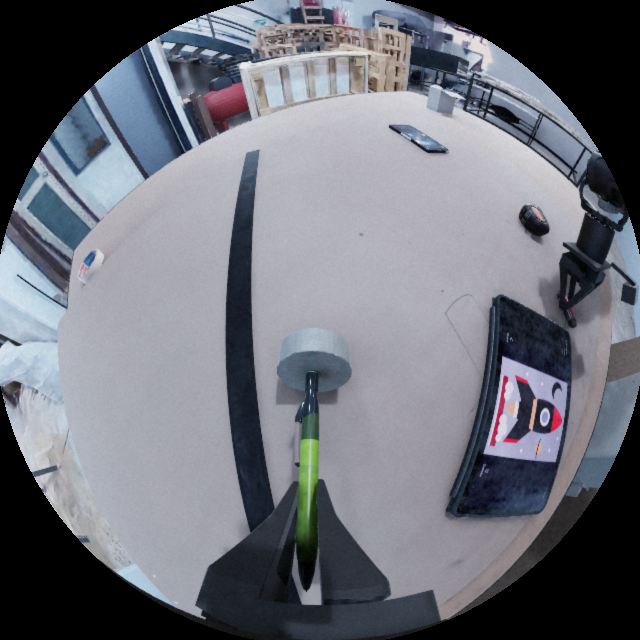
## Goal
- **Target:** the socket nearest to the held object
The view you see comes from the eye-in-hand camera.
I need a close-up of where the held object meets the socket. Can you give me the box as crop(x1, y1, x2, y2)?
crop(260, 350, 360, 450)
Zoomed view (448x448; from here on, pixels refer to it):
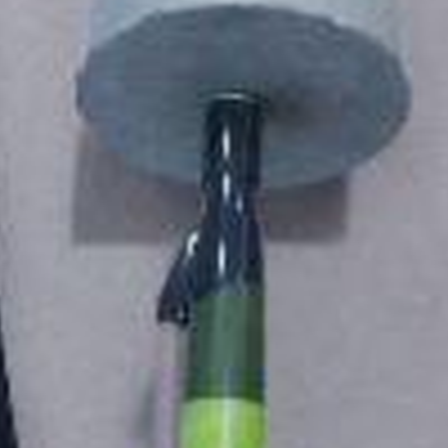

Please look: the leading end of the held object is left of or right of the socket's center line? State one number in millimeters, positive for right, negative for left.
-1.5

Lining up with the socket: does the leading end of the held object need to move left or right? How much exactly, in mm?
1.5 mm right

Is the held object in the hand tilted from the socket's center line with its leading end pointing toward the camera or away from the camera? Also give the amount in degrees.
1 deg toward
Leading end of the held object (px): (234, 103)
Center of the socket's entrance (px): (242, 109)
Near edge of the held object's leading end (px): (234, 90)
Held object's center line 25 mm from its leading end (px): (229, 239)
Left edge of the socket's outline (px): (209, 108)
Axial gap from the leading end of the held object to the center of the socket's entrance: 0.1 mm
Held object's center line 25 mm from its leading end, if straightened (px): (229, 238)
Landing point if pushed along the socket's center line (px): (234, 102)
